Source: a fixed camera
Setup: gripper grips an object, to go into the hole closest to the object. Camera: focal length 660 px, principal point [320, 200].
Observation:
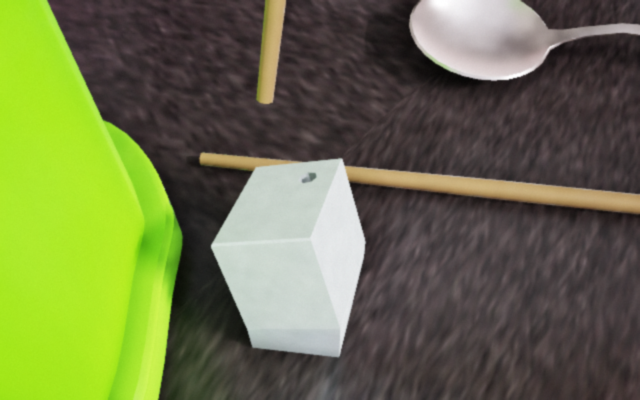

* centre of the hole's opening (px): [307, 177]
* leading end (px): [264, 100]
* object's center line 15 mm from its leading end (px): [270, 48]
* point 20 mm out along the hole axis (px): [288, 115]
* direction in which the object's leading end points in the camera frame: [-0.15, 0.82, 0.56]
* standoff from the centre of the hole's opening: 24 mm
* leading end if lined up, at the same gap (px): [283, 101]
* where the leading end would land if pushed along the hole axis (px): [289, 174]
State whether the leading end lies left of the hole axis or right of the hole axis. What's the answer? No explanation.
left
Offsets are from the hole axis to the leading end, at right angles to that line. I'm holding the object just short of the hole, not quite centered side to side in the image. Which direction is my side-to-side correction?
Rightward.
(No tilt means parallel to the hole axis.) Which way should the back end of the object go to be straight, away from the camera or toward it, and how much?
Away from the camera, 6.1 degrees.
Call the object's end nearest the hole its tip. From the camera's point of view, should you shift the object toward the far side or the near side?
The near side
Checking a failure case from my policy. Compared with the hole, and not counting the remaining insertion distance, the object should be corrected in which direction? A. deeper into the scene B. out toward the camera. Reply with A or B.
B
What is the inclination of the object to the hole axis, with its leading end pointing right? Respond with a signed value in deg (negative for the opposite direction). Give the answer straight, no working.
-22.4
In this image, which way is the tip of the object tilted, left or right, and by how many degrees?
Left, 22.4 degrees
